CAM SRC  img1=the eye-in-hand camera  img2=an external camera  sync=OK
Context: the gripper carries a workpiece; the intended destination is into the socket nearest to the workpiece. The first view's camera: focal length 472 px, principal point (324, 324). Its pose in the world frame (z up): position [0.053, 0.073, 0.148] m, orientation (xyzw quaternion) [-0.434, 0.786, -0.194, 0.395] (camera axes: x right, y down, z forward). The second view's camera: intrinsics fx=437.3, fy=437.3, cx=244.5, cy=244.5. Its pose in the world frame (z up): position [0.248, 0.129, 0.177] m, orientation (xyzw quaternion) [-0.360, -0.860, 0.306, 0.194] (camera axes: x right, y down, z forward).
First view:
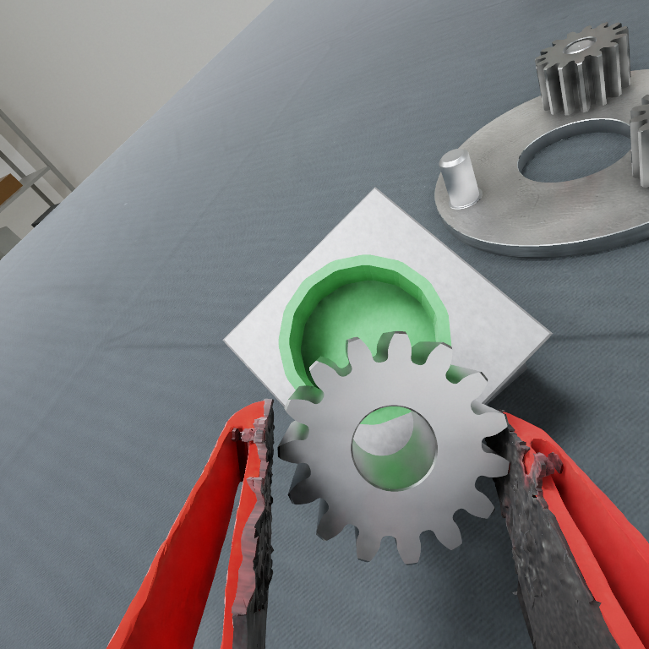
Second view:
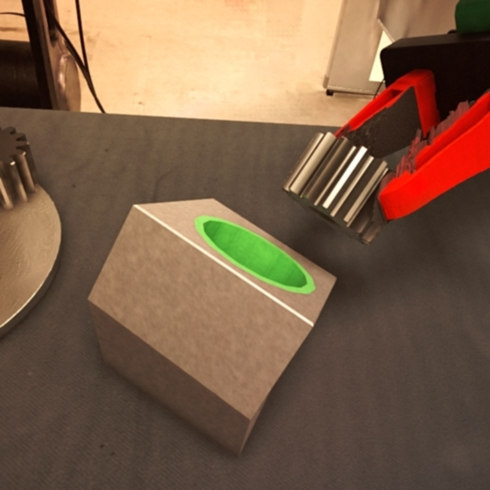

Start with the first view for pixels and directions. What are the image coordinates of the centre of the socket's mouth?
(362, 336)
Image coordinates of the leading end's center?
(381, 423)
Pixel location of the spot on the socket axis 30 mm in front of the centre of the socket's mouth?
(348, 312)
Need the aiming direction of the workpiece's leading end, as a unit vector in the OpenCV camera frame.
[0.03, 0.03, 1.00]
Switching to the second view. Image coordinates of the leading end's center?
(324, 216)
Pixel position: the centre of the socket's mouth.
(255, 252)
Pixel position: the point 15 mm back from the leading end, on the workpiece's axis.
(345, 185)
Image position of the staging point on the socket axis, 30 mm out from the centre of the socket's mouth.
(297, 181)
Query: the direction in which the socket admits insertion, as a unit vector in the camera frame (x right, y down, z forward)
[-0.48, 0.83, 0.27]
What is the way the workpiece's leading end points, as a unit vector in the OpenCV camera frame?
[-0.56, 0.83, 0.04]
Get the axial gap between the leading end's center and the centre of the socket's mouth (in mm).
22
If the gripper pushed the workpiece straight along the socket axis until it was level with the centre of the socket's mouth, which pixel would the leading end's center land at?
(296, 261)
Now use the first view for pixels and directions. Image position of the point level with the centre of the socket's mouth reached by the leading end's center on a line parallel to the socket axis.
(386, 423)
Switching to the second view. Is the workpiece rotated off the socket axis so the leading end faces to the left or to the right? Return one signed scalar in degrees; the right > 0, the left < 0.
-3
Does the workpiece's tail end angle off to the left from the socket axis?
no
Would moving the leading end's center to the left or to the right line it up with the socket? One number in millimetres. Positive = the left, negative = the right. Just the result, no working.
15
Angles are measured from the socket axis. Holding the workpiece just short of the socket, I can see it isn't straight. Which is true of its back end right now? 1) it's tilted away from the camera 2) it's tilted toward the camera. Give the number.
1
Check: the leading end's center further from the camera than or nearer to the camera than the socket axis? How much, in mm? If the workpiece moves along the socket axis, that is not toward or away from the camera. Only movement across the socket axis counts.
21 mm further
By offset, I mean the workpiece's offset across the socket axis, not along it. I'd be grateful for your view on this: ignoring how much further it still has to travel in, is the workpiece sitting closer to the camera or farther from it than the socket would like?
farther
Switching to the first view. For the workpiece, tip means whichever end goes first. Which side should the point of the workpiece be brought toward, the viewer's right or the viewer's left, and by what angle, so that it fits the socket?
The viewer's right, 9°
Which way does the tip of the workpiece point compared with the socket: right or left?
Left
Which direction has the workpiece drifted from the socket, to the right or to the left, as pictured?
It has drifted to the right.
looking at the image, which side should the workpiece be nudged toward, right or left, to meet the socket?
left
